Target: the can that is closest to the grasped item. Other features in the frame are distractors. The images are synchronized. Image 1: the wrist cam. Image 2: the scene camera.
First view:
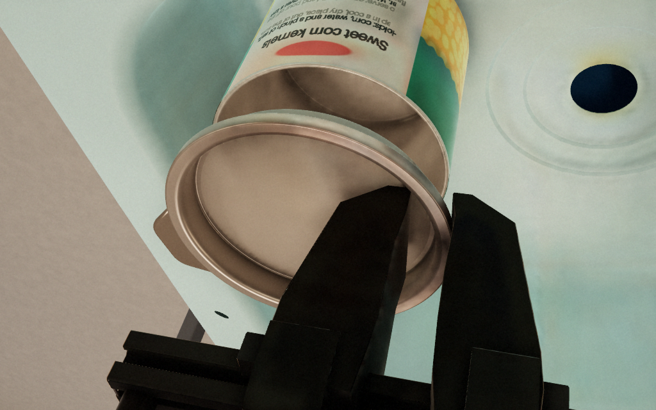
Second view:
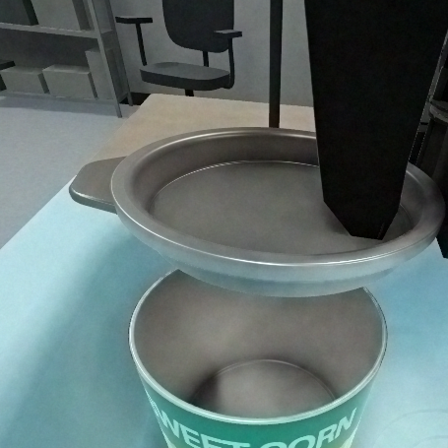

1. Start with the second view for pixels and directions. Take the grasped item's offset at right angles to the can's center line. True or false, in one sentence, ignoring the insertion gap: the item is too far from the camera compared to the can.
True, it is too far from the camera.
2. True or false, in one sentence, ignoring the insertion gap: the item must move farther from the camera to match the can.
False, it must not move farther from the camera.
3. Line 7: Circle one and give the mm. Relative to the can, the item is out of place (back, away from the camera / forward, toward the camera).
Back, away from the camera, 7.1 mm
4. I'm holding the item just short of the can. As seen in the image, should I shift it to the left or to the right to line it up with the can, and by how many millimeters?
To the left, 3.9 mm
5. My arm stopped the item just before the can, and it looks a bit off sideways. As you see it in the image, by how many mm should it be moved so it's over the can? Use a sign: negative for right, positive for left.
+3.9 mm
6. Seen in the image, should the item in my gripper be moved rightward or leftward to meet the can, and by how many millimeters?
Leftward, 3.9 mm
